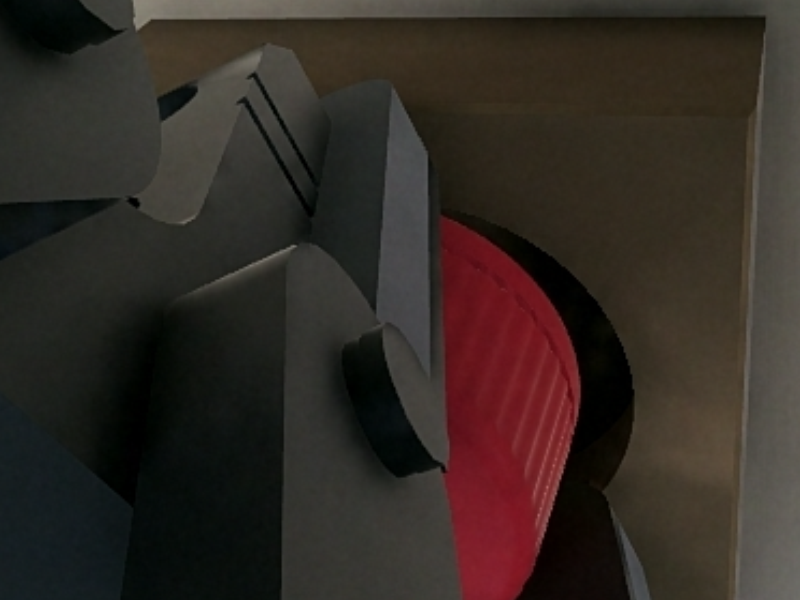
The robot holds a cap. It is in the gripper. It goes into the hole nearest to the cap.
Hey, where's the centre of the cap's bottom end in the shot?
(381, 366)
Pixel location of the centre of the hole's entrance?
(424, 388)
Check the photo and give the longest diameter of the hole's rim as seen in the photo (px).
418 px
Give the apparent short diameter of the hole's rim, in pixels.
324 px
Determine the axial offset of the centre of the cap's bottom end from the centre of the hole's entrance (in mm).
4.5 mm
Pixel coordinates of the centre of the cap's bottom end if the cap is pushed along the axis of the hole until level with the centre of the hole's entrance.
(397, 333)
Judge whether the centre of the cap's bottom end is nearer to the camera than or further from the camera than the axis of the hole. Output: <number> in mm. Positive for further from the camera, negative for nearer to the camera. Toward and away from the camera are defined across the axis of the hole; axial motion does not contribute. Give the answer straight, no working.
-3.8
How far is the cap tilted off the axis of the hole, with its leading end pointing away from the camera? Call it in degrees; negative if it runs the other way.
-2.8
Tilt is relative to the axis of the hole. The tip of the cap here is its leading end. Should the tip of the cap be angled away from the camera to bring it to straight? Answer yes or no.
yes
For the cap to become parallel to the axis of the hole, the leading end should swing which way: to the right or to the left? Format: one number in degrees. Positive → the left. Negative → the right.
-1.0
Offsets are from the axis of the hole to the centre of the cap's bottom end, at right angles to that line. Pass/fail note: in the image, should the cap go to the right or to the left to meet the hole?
To the right
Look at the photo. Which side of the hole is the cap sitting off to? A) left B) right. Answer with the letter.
A
